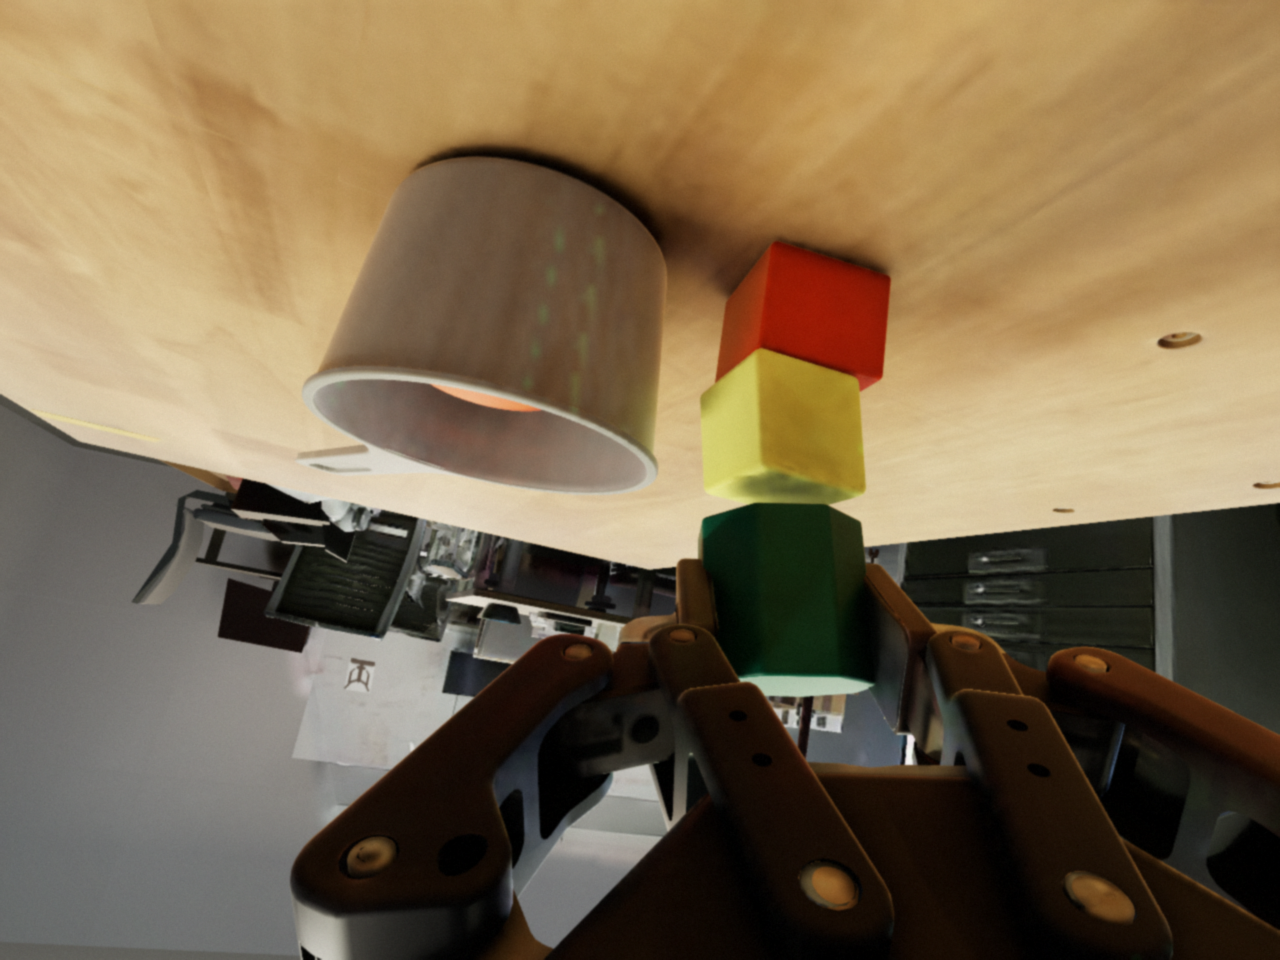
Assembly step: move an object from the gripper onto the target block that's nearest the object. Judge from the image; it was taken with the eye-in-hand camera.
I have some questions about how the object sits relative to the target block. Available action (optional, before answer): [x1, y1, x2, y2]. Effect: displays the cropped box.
[580, 350, 970, 740]
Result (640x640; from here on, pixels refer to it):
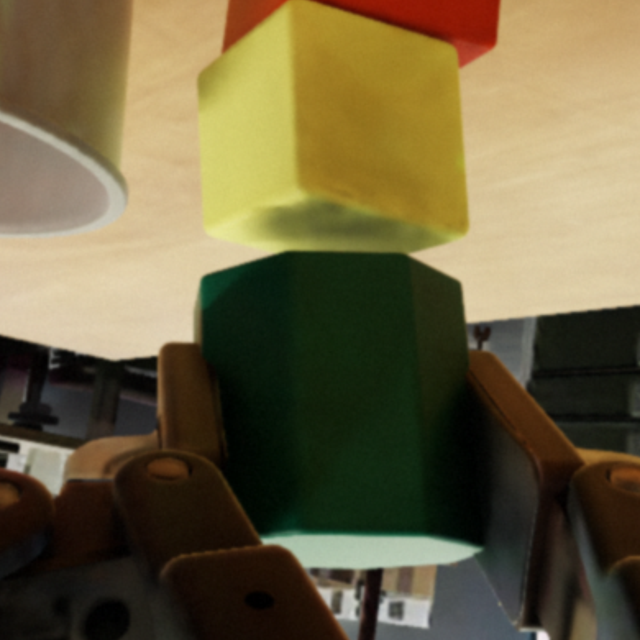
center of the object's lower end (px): (321, 294)
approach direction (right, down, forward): [0.17, -0.95, 0.25]

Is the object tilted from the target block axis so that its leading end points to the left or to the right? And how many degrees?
left, 10°
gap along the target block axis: 8.8 mm

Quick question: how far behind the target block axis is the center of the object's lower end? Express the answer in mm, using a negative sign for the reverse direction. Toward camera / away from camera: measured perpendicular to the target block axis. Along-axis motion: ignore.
-0.7
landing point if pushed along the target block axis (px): (328, 238)
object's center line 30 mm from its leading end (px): (333, 498)
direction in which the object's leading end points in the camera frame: [0.02, -0.92, 0.40]
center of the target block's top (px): (326, 239)

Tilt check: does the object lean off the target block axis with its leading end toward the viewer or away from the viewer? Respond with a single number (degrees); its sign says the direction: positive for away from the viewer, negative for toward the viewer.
8

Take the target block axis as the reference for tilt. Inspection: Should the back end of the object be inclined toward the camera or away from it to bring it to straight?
The back end should be inclined 8° away from the camera.
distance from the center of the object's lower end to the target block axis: 0.8 mm
